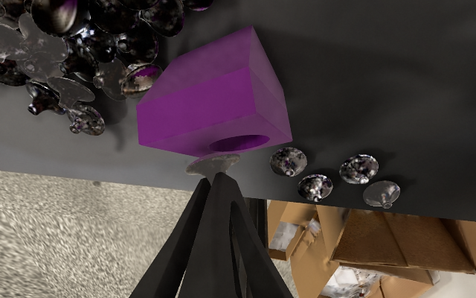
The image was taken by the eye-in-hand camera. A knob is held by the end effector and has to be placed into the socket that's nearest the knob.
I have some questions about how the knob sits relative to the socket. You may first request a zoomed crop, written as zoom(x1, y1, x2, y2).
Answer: zoom(100, 70, 290, 260)
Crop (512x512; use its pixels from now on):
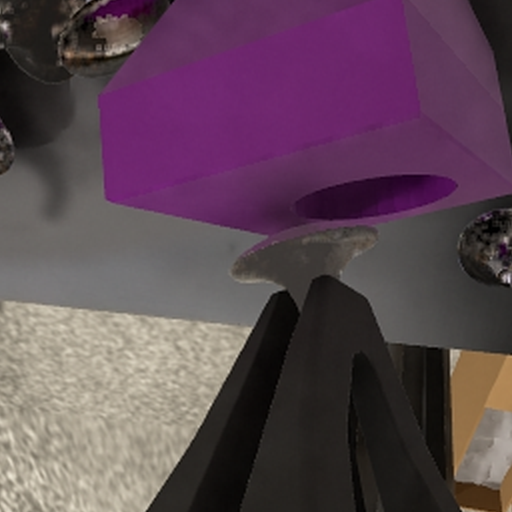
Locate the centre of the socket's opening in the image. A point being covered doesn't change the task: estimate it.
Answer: [374, 199]
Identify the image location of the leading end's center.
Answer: [299, 229]
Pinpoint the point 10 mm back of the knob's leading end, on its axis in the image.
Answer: [312, 278]
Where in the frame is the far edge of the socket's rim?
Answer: [372, 216]
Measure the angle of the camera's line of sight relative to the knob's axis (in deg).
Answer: 77.3°
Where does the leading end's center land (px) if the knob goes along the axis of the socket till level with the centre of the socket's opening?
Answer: [297, 208]
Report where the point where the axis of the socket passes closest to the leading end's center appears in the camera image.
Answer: [377, 220]
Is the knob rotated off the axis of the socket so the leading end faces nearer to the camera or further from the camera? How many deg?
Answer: further, 0.9°
